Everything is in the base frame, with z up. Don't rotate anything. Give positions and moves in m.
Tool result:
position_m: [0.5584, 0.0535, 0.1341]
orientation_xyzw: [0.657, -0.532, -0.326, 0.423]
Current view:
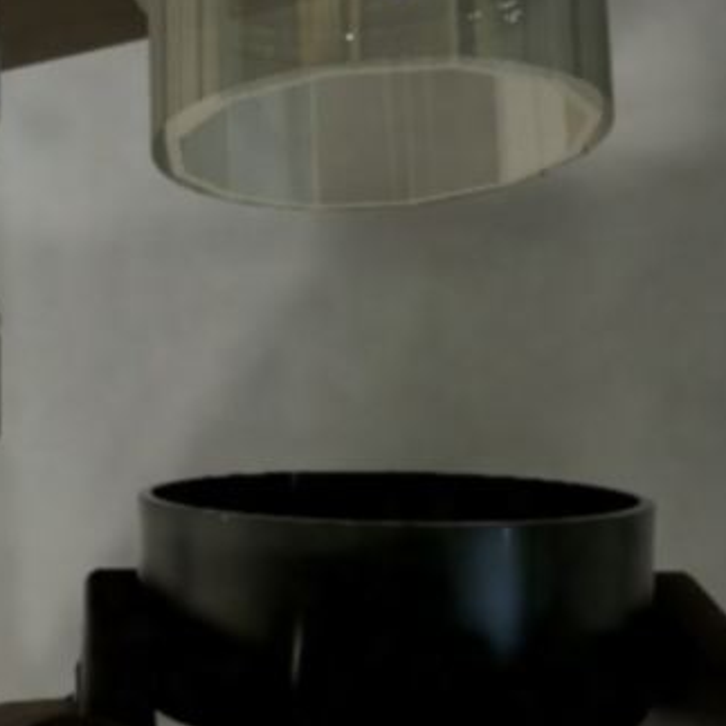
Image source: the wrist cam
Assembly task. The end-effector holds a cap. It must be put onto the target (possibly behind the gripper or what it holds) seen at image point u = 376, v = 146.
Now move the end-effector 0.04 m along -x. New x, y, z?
[0.5184, 0.0535, 0.1341]

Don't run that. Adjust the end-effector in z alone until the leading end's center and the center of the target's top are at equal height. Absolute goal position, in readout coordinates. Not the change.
[0.5584, 0.0535, 0.0947]
